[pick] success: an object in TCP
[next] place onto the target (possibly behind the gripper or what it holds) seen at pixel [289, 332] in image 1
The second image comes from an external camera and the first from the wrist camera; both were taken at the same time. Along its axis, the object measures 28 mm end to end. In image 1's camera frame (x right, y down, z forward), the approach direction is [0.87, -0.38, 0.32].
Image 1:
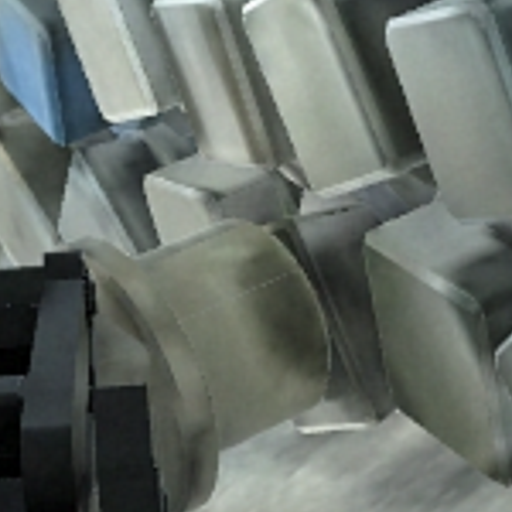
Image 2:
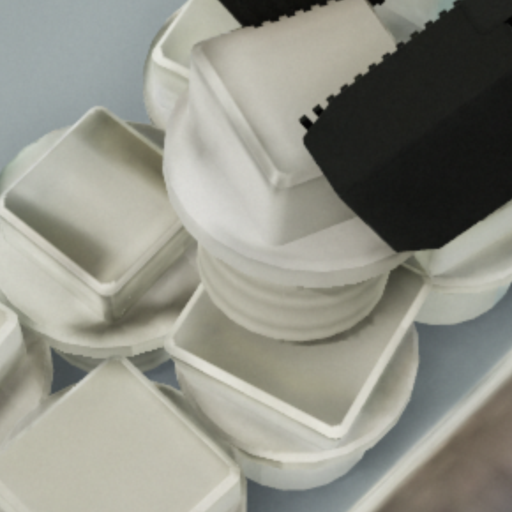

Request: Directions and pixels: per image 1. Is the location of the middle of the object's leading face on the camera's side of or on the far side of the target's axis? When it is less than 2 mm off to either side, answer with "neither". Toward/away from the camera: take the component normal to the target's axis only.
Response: camera's side
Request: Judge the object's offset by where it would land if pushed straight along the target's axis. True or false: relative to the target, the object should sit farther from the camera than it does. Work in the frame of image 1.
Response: True
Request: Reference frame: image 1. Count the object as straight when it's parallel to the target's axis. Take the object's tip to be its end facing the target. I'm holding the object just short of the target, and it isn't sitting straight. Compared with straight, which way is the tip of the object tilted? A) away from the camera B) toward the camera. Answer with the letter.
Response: A
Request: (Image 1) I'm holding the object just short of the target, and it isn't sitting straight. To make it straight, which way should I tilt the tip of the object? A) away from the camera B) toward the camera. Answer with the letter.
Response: B
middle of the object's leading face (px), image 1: (273, 311)
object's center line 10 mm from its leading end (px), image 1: (186, 351)
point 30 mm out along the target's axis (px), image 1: (8, 457)
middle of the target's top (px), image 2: (299, 309)
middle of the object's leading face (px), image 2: (292, 264)
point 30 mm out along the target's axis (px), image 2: (307, 154)
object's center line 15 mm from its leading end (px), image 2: (306, 174)
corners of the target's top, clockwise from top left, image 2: (259, 187), (438, 274), (341, 440), (157, 345)
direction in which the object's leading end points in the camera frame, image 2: [-0.07, 0.49, 0.87]
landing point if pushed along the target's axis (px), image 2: (291, 273)
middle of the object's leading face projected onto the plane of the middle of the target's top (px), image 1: (291, 304)
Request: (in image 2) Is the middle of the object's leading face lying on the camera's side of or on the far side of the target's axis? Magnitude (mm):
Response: 4.1 mm to the far side
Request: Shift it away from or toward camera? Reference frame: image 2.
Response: Toward
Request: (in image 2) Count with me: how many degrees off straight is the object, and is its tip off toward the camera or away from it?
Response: 7 degrees, toward the camera.
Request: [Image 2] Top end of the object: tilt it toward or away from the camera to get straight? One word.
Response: toward
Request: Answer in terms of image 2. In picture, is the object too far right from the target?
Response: No
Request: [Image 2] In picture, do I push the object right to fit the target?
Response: Yes
